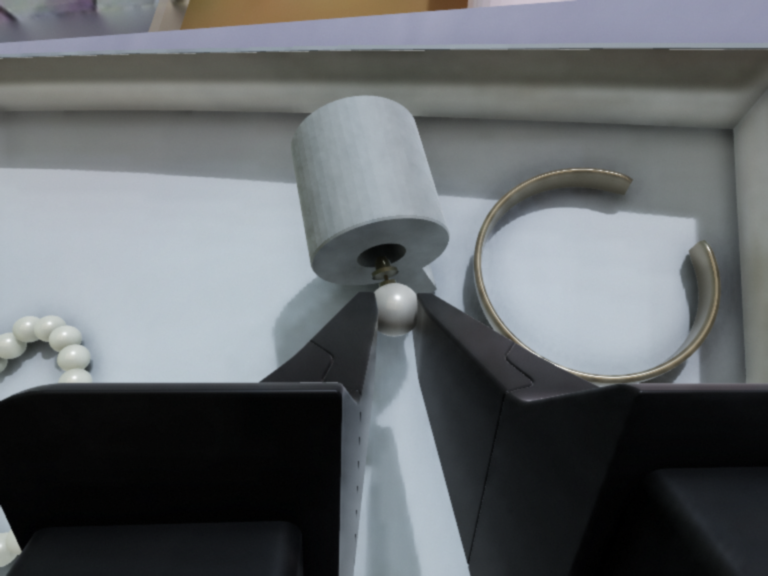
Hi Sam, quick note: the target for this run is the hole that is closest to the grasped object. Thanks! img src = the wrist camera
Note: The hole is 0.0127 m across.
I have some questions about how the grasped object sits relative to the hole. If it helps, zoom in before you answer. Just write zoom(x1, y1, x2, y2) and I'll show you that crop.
zoom(320, 200, 460, 340)
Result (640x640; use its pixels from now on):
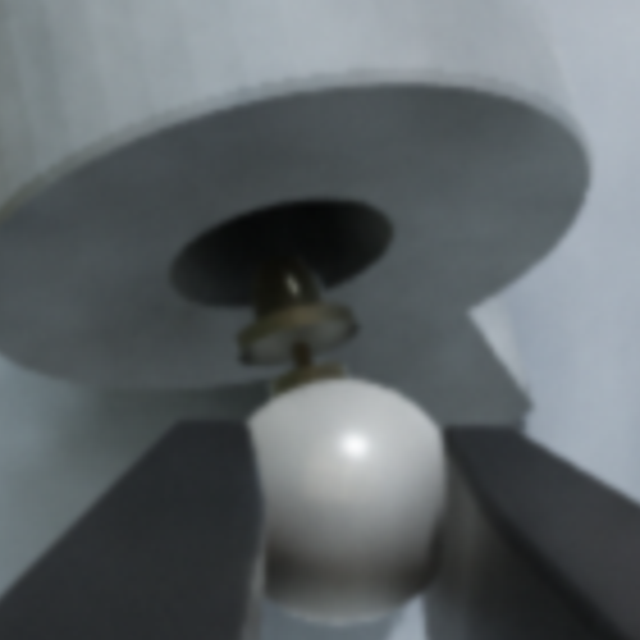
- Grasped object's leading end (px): (276, 259)
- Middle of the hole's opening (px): (281, 256)
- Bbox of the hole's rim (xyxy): [169, 199, 392, 307]
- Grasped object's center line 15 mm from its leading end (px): (344, 519)
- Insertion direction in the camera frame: [-0.21, -0.91, 0.36]
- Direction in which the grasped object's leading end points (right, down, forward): [-0.24, -0.94, 0.25]
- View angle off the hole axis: 65°

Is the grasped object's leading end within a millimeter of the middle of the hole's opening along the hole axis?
Yes
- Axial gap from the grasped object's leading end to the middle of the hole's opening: 0.3 mm
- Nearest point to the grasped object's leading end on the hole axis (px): (283, 261)
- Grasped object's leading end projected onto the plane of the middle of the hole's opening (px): (275, 253)

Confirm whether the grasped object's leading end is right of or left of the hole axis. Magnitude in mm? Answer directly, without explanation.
0.3 mm left

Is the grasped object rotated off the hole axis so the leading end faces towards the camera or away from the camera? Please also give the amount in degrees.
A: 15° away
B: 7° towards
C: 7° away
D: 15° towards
B

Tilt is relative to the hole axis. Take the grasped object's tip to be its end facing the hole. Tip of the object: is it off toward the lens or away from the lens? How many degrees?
Toward the lens, 7°
